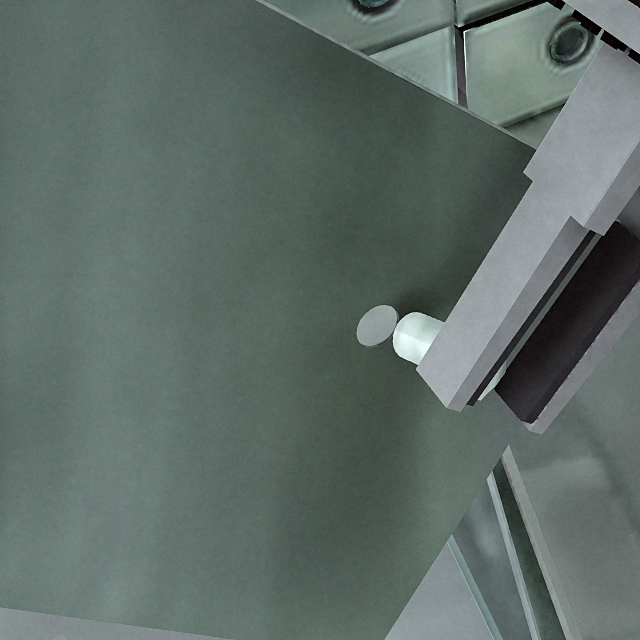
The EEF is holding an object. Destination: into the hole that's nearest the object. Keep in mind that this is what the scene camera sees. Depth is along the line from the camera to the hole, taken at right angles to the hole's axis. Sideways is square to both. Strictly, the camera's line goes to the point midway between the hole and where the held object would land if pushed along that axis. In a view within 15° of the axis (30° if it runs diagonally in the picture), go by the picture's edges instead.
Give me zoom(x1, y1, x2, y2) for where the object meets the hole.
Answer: zoom(340, 250, 450, 360)
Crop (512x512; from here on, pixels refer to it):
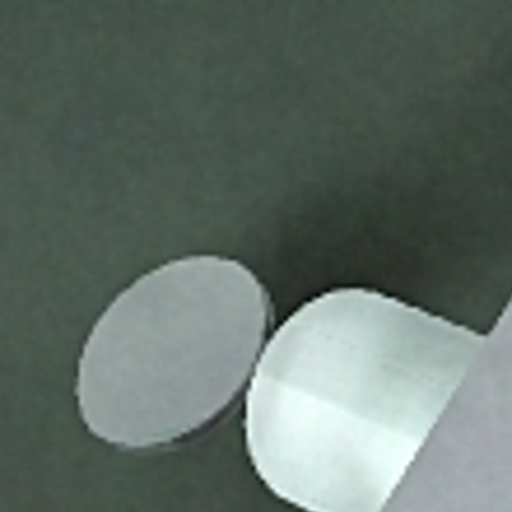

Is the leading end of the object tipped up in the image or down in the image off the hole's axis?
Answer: Down

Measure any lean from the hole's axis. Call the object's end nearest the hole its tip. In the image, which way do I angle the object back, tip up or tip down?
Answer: Tip up

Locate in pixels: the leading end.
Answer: [327, 394]

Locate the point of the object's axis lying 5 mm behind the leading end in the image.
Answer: [390, 421]

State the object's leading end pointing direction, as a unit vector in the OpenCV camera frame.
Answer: [-0.56, -0.25, 0.79]

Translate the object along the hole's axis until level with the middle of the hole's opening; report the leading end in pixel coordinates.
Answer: [223, 296]

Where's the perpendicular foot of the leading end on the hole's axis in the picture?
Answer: [277, 455]
